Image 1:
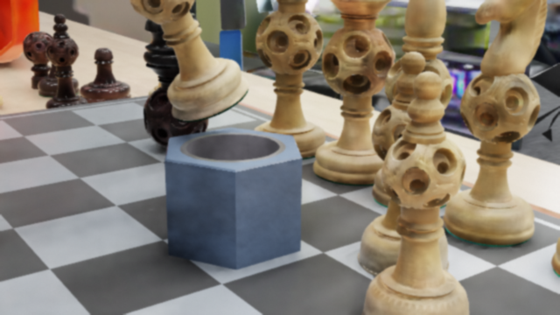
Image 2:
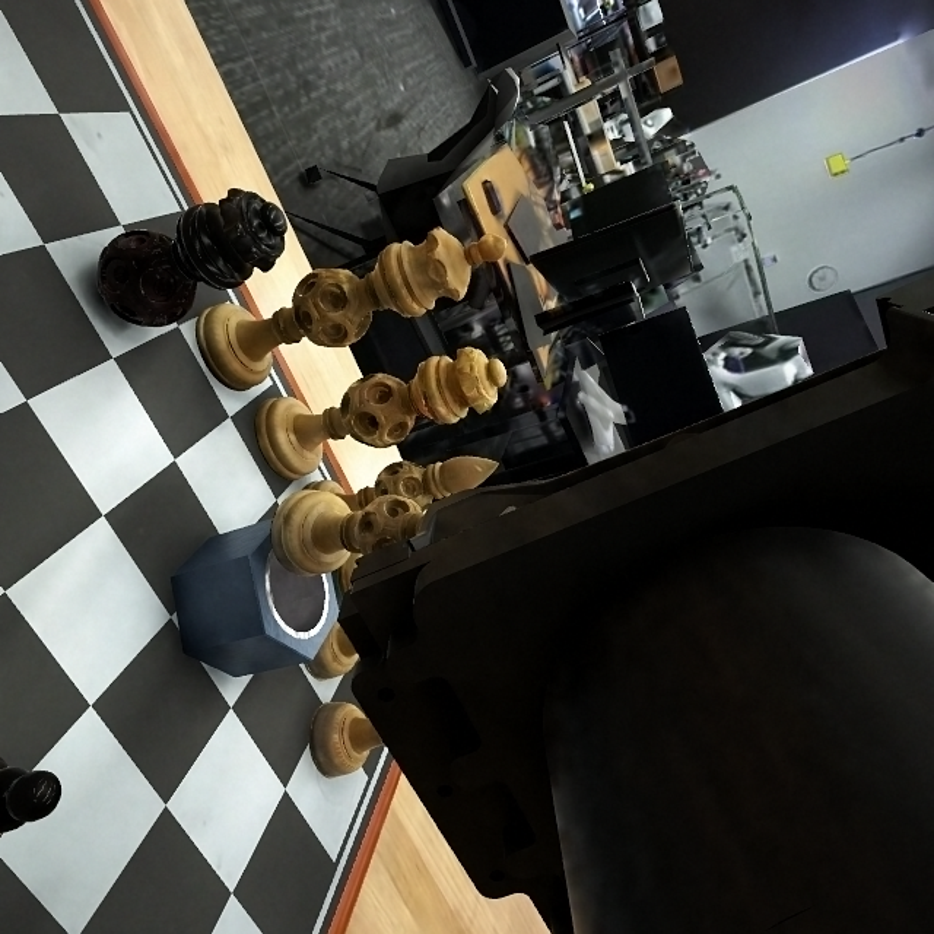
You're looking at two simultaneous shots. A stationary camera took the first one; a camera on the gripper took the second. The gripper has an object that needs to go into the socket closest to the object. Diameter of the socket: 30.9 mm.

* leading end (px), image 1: [211, 100]
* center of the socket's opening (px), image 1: [232, 146]
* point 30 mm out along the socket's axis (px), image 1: [231, 57]
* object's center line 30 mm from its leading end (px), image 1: [177, 22]
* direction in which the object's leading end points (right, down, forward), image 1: [0.32, 0.81, 0.49]
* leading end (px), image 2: [306, 532]
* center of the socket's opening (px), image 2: [298, 586]
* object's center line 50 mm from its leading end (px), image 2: [412, 529]
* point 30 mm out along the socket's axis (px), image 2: [373, 567]
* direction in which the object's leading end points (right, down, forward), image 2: [-0.74, 0.08, 0.66]
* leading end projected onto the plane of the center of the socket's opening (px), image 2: [276, 541]
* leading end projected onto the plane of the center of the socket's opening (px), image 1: [212, 134]
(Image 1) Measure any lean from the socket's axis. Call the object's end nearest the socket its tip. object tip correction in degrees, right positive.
-20.1
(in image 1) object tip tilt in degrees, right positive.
20.1
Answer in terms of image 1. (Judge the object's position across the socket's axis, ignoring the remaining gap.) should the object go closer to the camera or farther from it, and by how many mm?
closer to the camera, 16 mm
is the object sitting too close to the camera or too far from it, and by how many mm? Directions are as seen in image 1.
too far from the camera, 16 mm
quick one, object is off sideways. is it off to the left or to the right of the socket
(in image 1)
to the left
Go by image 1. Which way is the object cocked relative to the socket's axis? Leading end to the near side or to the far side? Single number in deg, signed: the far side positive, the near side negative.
12.0
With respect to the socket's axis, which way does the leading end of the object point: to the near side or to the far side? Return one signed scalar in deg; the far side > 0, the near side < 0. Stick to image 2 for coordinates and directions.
21.5
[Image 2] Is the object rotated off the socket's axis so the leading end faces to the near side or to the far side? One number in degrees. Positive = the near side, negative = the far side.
-21.5
